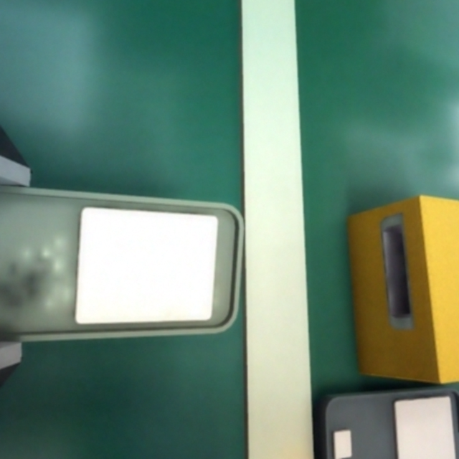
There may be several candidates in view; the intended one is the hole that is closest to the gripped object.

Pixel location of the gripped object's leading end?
(235, 267)

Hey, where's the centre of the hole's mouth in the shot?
(396, 271)

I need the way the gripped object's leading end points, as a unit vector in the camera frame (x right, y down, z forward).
[0.91, 0.05, 0.41]

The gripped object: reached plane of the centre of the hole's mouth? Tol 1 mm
No

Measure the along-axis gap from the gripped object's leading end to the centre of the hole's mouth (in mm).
118.0 mm

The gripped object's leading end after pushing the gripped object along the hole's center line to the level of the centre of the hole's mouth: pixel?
(433, 272)

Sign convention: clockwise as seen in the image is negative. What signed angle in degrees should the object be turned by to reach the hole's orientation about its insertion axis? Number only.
14

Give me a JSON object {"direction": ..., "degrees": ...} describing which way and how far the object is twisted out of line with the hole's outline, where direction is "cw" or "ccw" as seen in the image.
{"direction": "cw", "degrees": 14}

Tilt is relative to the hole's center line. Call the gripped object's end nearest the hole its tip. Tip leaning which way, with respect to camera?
Toward the camera.

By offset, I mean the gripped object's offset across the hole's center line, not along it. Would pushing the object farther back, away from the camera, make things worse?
No

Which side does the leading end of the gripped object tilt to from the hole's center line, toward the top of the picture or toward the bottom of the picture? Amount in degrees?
Up, 1°

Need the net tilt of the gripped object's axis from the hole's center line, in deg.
4°
